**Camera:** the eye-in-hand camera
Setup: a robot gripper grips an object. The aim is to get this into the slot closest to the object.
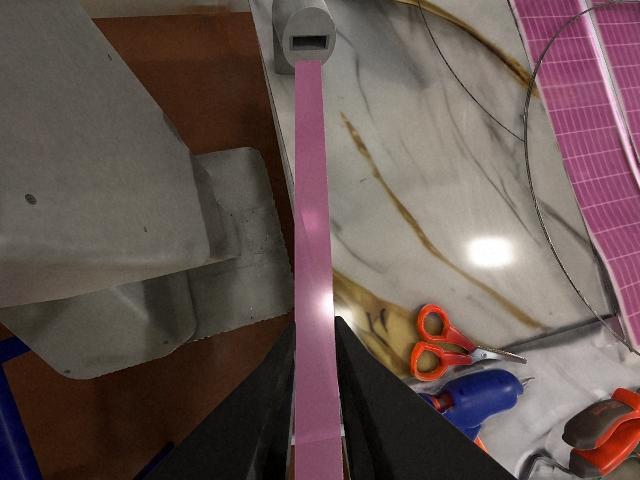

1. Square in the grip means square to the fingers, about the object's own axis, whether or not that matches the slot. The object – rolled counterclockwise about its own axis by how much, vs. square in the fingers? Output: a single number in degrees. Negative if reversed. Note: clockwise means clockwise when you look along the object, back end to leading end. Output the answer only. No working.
2

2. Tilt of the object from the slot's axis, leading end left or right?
Right

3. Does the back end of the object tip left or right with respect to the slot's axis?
Left

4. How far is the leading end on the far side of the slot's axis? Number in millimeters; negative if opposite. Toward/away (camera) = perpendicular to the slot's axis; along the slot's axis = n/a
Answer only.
5.1

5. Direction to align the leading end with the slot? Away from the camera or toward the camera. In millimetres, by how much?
Toward, 5.1 mm

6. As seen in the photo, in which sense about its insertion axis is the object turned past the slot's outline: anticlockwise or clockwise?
anticlockwise

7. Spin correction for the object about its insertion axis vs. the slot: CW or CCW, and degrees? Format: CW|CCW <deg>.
CW 8

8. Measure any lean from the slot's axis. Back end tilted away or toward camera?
toward

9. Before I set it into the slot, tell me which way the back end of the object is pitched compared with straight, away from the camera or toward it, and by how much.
Toward the camera by 5°
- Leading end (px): [307, 61]
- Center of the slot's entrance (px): [309, 42]
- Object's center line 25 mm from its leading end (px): [308, 85]
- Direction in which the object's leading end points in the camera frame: [-0.04, -0.94, 0.34]
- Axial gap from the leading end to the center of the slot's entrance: 8.9 mm
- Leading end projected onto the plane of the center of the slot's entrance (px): [305, 53]
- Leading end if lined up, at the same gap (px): [312, 50]
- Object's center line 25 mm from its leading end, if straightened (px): [316, 85]
